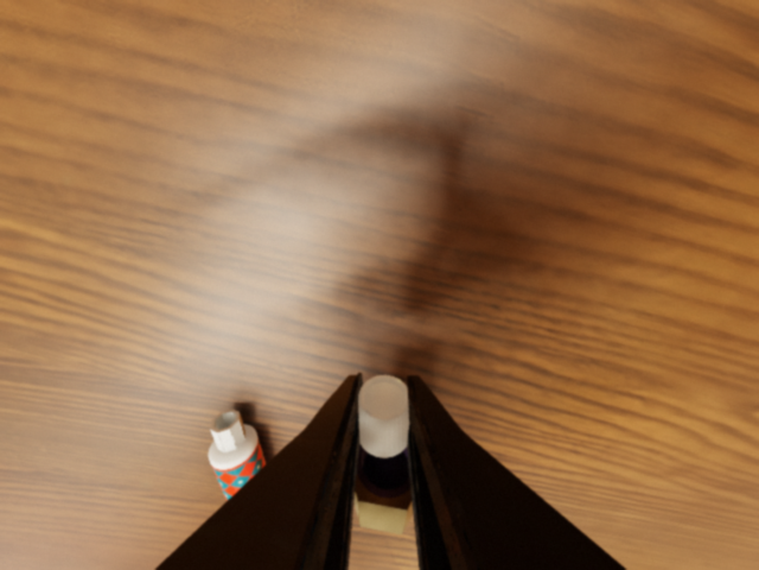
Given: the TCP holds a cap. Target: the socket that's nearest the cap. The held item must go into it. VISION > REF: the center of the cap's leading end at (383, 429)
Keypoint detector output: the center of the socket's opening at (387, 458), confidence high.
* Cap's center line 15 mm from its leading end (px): (384, 400)
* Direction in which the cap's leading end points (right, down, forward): [0.00, 0.86, 0.50]
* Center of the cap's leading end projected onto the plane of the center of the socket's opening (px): (383, 451)
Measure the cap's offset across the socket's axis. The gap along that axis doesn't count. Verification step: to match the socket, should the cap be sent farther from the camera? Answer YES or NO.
NO
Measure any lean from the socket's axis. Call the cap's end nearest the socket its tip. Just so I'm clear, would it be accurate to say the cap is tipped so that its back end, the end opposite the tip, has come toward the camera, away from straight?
No
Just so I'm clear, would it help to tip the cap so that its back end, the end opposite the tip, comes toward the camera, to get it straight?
Yes
